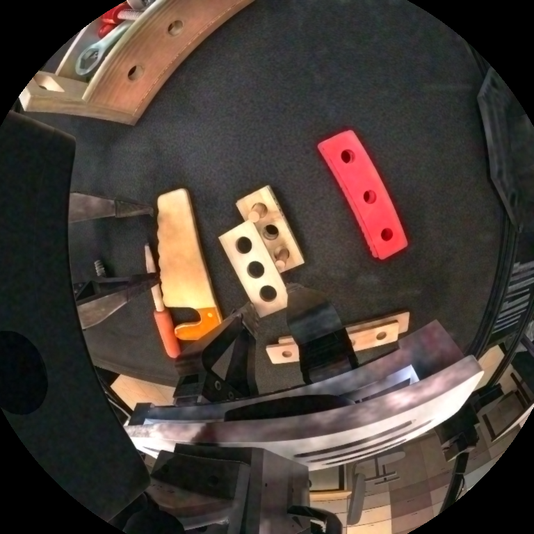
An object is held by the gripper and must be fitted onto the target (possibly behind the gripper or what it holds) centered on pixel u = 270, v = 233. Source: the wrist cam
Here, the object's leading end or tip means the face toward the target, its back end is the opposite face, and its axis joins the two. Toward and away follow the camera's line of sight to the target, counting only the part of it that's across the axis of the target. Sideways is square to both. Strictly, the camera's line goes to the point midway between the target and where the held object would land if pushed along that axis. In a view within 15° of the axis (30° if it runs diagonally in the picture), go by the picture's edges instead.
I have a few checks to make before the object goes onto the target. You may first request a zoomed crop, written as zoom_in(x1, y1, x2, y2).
zoom_in(160, 140, 360, 340)
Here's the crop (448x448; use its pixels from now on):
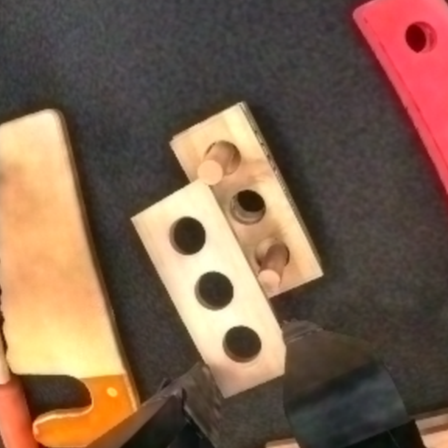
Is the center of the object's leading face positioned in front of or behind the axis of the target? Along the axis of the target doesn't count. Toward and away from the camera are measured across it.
behind
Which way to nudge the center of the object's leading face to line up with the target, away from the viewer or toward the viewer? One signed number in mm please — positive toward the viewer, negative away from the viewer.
24
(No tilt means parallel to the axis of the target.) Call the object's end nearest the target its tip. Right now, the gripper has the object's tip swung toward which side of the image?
Right
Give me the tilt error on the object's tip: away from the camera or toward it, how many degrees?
Away from the camera, 10°
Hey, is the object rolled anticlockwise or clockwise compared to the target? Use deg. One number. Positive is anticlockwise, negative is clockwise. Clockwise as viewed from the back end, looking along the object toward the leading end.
2
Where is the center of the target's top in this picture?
(247, 208)
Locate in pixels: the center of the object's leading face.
(217, 289)
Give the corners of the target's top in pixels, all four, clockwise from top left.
(167, 141), (239, 103), (324, 275), (254, 304)
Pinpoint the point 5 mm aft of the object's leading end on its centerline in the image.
(214, 292)
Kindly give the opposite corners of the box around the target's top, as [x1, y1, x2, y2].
[167, 103, 324, 304]
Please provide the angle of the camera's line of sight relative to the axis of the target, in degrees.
15
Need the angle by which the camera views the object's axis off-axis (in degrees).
17
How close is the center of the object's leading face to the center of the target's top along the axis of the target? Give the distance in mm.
21 mm
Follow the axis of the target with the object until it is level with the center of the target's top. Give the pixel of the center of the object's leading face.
(228, 266)
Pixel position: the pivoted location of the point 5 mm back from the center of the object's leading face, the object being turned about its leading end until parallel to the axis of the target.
(214, 295)
